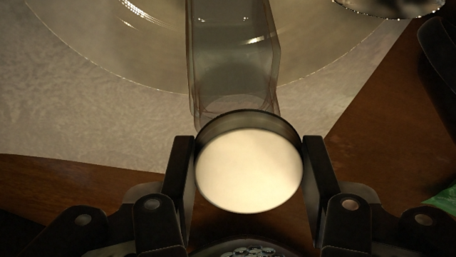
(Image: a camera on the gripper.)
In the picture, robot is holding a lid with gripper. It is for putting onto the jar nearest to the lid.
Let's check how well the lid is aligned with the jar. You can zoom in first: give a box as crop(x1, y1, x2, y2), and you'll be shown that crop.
crop(120, 37, 340, 257)
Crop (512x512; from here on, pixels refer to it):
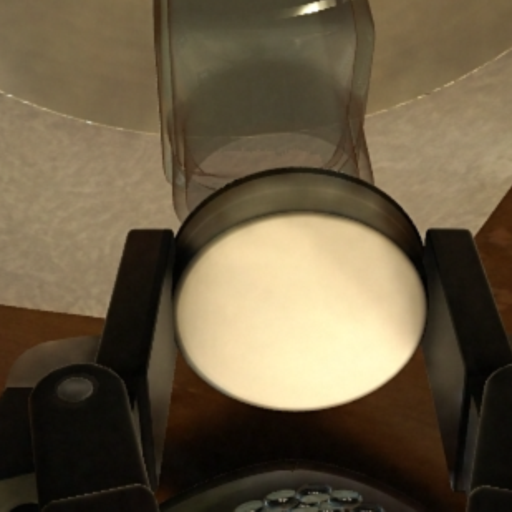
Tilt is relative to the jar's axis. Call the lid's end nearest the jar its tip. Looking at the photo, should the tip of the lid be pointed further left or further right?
It should be pointed further left.
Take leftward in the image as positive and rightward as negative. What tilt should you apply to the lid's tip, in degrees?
2°
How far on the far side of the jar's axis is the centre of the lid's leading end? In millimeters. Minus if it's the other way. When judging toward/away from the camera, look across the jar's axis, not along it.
-2.1
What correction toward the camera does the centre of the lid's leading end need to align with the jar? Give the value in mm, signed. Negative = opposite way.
-2.1
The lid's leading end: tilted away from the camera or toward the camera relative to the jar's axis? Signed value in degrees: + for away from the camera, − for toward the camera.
15
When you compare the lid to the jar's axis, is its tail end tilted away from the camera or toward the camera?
toward
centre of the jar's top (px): x=273, y=195
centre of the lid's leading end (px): x=296, y=275
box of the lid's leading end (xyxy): [167, 164, 425, 372]
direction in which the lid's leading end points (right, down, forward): [0.00, -0.55, 0.84]
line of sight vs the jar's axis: 48°
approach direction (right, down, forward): [-0.07, -0.75, 0.66]
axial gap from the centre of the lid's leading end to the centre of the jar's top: 20.7 mm
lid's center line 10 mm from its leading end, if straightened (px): x=302, y=324
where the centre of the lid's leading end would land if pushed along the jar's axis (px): x=285, y=186
